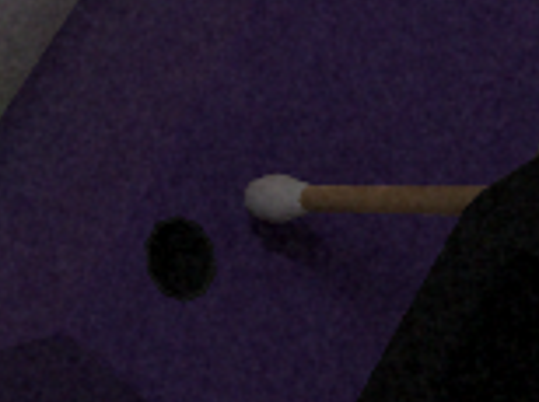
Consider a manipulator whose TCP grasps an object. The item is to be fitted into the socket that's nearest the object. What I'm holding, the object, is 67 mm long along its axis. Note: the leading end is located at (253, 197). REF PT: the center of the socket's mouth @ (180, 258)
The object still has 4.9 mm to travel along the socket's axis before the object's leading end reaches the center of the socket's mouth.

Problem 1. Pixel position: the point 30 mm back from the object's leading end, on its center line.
(452, 201)

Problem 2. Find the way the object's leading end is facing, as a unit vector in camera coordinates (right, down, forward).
[-0.56, 0.16, 0.81]

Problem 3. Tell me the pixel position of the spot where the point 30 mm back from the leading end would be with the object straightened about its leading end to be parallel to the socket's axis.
(478, 116)

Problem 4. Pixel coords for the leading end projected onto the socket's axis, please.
(212, 247)

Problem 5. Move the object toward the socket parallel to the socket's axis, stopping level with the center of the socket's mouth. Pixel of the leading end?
(221, 209)

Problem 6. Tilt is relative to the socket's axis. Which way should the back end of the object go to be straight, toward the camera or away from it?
Away from the camera, by 9.4°.

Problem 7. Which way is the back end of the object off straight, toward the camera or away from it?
Toward the camera, by 9.4°.

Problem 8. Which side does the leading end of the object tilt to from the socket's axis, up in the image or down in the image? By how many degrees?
up, 10.3°

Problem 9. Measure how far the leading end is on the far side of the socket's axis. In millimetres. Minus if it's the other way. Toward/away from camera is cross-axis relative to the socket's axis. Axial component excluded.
5.9

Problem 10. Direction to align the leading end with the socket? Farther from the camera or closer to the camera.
closer

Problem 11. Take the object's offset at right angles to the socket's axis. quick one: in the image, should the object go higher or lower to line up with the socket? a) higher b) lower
b
